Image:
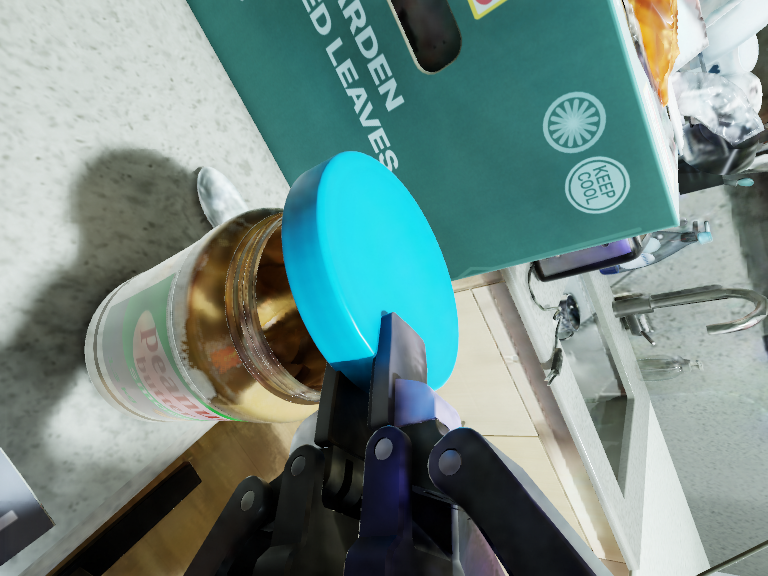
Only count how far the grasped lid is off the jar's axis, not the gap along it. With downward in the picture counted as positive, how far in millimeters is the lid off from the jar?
-3.6 mm

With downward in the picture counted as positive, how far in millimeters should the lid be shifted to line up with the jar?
+3.6 mm

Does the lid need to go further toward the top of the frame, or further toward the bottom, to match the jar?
Further toward the bottom

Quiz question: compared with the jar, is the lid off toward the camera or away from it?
Toward it

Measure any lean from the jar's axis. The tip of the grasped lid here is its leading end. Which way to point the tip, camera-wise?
Away from the camera.

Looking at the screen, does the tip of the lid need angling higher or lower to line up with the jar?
Higher

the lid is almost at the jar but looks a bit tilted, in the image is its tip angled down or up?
its tip is angled down.
